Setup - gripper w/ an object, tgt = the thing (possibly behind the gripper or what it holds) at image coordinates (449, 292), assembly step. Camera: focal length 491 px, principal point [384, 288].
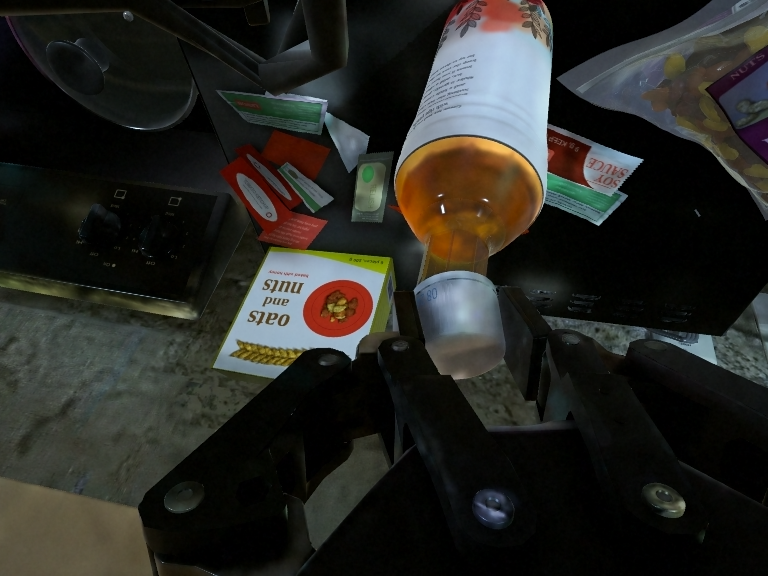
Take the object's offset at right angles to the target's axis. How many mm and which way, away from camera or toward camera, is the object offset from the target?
6 mm toward the camera.

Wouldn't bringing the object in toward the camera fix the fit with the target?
No

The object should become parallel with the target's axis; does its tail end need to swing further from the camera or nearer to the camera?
further

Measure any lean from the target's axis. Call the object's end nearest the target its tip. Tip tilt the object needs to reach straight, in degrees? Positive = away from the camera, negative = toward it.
-2°

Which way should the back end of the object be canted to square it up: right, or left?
It should be canted left.

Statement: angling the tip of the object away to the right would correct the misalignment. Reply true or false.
true

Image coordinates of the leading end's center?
[452, 299]

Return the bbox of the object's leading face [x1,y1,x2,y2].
[409, 270, 496, 324]

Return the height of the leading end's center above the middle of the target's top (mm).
8 mm

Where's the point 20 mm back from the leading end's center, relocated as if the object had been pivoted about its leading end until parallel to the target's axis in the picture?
[445, 347]
